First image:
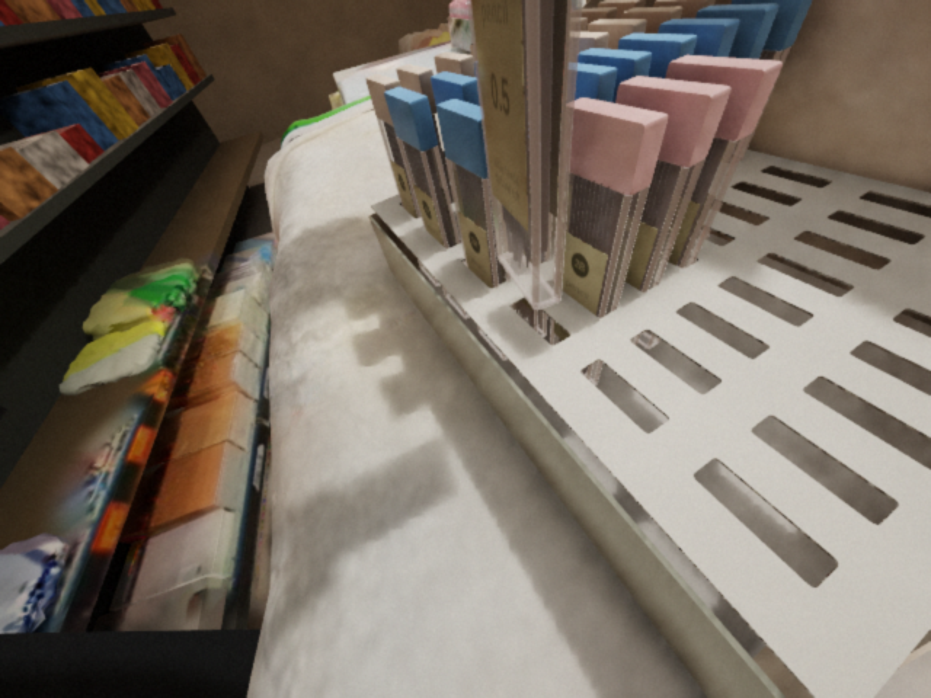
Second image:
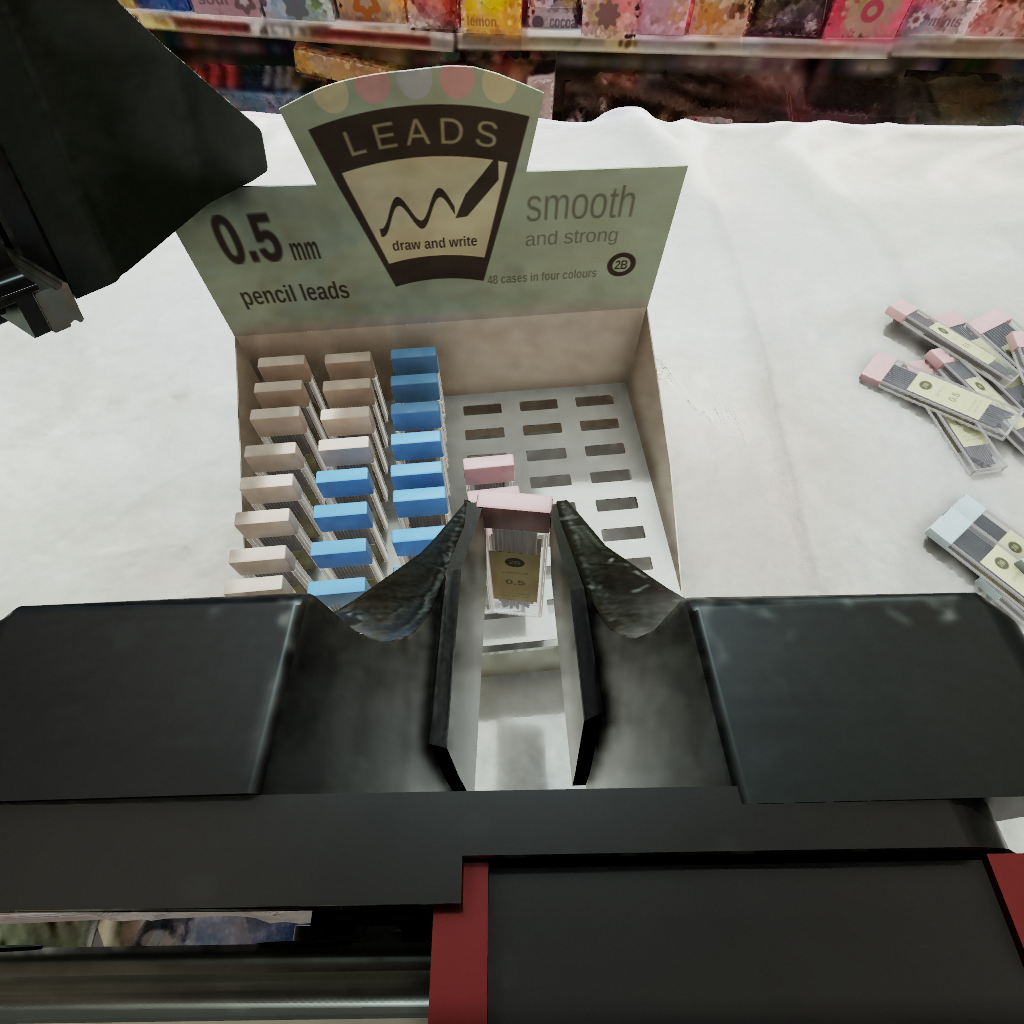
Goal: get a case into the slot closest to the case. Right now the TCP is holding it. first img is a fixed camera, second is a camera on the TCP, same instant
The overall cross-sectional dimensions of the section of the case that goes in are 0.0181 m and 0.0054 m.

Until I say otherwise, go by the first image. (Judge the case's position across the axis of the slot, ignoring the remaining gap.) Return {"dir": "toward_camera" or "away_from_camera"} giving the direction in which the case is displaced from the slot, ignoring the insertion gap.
{"dir": "toward_camera"}
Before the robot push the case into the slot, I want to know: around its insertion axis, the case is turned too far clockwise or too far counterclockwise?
Too far clockwise
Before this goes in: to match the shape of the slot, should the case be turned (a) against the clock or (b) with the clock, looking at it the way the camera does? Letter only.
a
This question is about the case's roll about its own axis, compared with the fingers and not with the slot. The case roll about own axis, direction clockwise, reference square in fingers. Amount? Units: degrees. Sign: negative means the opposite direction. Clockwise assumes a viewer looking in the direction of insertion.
7
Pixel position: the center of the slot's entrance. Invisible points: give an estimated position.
[538, 319]
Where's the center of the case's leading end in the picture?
[526, 279]
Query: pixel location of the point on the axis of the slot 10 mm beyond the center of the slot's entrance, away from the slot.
[538, 288]
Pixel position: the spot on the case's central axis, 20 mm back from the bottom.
[522, 168]
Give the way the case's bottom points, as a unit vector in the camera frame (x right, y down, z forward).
[0.17, 0.64, 0.75]
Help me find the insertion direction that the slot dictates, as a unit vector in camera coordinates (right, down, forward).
[0.16, 0.63, 0.76]
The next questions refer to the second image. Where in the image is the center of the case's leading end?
[516, 608]
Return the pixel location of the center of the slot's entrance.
[502, 611]
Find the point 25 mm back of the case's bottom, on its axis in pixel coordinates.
[516, 580]
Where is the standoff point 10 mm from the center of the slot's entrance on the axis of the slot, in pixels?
[501, 601]
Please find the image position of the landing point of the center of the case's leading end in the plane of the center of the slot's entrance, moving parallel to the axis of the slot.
[516, 626]
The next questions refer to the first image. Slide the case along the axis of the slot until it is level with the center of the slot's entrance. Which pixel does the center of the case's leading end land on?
[527, 343]
